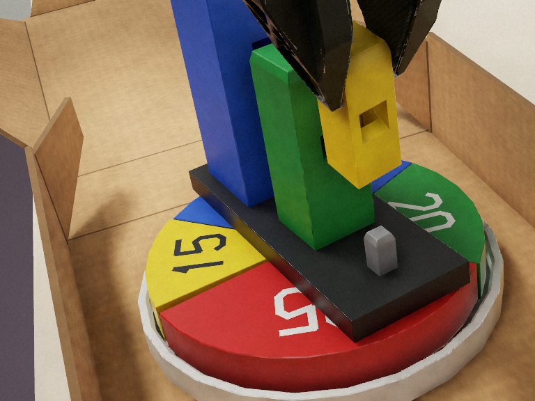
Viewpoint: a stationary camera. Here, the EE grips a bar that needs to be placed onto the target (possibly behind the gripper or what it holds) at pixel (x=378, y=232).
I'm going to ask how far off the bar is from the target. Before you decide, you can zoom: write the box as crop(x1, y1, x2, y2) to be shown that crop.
crop(170, 40, 480, 350)
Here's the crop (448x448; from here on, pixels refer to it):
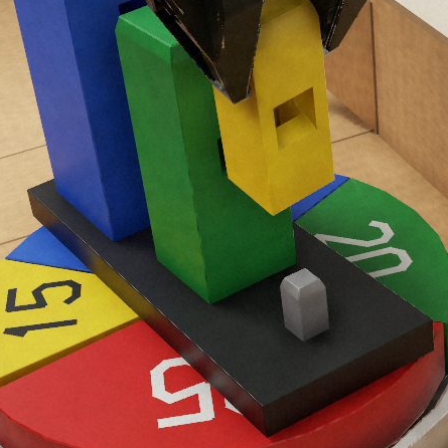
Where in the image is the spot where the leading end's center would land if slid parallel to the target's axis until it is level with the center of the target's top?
(293, 284)
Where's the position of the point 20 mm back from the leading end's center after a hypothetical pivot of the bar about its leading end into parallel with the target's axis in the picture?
(269, 81)
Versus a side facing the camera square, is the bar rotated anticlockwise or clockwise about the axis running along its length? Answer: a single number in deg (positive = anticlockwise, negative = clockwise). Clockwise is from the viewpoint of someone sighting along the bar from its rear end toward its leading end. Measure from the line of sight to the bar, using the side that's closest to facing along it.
32
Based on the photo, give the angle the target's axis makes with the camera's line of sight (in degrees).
54 degrees
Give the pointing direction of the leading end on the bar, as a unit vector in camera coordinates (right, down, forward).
[0.17, 0.71, 0.68]
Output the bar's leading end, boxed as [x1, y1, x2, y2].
[227, 143, 335, 217]
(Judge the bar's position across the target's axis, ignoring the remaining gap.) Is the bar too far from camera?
No
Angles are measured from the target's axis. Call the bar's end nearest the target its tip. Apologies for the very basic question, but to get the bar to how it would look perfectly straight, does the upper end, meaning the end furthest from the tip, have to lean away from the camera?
Yes
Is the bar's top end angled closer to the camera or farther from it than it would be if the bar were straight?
It's angled closer to the camera.
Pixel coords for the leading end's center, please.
(281, 179)
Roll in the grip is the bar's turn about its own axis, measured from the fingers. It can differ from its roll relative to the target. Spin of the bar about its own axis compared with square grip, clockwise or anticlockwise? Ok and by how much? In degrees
anticlockwise, 2 degrees
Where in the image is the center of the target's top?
(301, 277)
